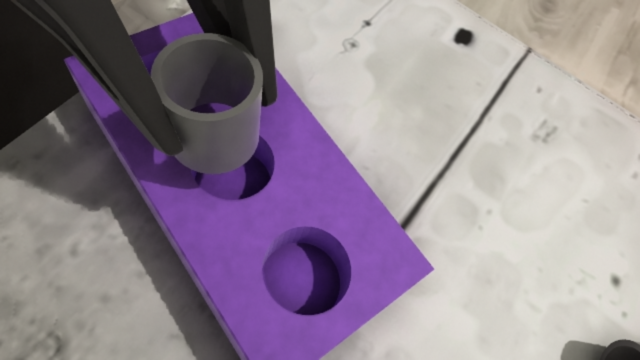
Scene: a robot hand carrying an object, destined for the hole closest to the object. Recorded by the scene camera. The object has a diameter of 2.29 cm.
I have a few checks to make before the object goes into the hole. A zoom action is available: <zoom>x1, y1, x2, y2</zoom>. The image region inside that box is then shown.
<zoom>70, 30, 280, 240</zoom>
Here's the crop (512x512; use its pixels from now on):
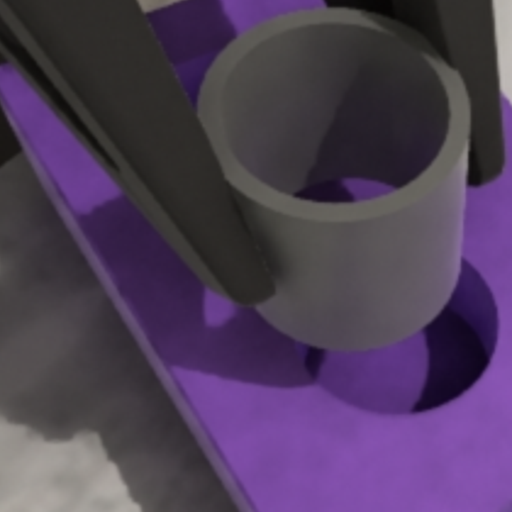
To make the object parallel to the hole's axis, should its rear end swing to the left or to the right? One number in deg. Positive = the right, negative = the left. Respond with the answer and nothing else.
+1
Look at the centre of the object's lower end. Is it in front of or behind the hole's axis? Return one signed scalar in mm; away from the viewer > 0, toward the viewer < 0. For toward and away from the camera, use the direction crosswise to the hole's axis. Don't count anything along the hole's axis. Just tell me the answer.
+1.3
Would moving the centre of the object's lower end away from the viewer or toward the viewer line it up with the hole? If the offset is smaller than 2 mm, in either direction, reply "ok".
ok
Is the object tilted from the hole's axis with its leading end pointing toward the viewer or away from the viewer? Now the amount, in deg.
0°
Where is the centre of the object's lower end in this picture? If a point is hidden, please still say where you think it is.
(351, 254)
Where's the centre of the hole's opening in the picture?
(397, 321)
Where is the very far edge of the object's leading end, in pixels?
(348, 164)
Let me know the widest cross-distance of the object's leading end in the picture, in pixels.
223 px
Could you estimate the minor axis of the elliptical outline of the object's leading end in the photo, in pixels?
186 px
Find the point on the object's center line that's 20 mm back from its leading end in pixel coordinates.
(339, 137)
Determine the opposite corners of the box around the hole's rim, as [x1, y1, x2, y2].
[293, 236, 498, 413]
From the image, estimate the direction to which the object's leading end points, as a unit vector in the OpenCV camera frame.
[-0.16, 0.43, 0.89]
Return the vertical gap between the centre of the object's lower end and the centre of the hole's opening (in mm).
13.1 mm
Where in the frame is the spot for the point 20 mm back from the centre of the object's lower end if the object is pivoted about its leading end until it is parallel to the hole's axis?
(342, 137)
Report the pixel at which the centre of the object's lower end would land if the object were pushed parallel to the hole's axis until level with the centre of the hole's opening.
(356, 312)
